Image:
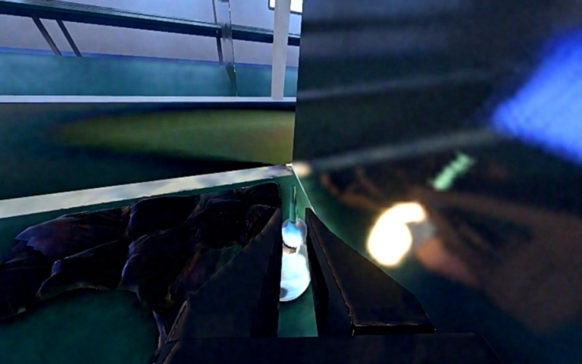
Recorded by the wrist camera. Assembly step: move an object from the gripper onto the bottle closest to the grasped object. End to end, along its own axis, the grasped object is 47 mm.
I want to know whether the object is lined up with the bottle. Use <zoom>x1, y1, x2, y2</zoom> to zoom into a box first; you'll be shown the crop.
<zoom>240, 180, 340, 280</zoom>
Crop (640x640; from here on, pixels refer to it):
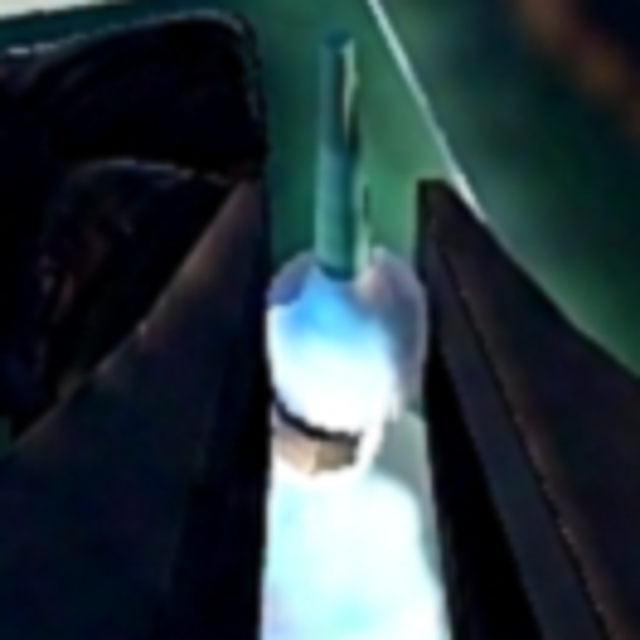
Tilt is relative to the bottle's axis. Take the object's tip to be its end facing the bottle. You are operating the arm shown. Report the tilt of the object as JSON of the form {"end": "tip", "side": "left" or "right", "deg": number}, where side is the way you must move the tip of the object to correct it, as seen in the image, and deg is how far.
{"end": "tip", "side": "left", "deg": 8}
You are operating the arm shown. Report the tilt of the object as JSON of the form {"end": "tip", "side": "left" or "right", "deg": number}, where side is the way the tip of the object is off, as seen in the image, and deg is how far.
{"end": "tip", "side": "right", "deg": 8}
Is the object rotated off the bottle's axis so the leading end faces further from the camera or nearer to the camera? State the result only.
further
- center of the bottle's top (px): (324, 386)
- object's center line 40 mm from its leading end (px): (337, 98)
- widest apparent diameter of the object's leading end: 160 px
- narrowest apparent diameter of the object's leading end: 145 px
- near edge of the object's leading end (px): (330, 434)
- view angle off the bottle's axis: 30°
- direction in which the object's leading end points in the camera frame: [0.03, 0.72, 0.69]
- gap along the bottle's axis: 5.6 mm
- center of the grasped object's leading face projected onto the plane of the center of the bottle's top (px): (340, 387)
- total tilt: 9°
